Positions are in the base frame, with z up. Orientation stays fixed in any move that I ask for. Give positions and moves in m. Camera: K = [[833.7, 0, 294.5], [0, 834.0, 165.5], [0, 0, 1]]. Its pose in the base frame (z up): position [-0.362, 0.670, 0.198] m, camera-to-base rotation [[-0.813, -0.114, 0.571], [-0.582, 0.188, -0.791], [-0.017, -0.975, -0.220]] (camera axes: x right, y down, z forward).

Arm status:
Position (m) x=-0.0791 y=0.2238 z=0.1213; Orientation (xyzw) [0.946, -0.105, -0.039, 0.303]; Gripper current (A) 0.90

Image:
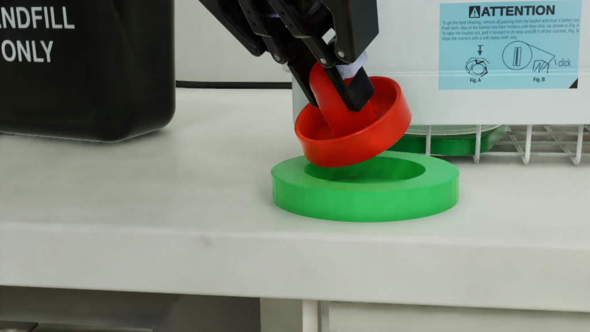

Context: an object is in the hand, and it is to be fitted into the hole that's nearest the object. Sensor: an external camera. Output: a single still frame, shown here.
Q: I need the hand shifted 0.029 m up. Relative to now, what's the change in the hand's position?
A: x=0.0000 y=0.0000 z=0.0290
